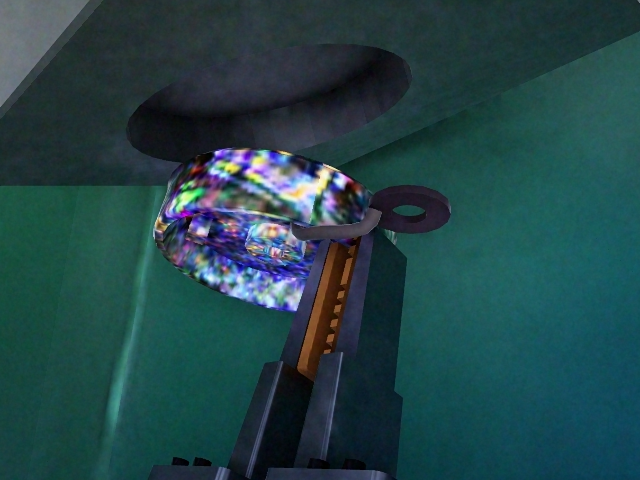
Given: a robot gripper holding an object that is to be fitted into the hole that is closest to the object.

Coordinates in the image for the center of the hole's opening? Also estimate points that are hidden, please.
[273, 116]
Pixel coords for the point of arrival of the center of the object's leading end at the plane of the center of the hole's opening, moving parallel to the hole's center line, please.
[269, 152]
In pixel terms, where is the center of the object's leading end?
[283, 214]
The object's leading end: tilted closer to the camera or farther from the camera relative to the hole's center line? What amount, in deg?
22 degrees farther
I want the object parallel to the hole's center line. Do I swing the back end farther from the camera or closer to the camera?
Farther
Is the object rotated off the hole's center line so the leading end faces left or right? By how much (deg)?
24 degrees right
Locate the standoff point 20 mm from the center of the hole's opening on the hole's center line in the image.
[289, 187]
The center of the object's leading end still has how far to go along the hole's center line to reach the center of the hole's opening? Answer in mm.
21.2 mm
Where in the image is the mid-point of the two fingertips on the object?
[362, 251]
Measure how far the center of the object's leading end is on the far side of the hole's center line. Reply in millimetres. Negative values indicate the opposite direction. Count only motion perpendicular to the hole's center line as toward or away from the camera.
33.3
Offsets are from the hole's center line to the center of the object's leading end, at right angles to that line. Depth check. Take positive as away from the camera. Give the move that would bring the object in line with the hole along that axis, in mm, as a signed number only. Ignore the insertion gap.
-33.3
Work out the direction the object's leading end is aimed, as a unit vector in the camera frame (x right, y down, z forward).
[0.19, -0.87, 0.45]
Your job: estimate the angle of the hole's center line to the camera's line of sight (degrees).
70
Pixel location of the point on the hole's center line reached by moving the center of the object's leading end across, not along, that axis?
[290, 191]
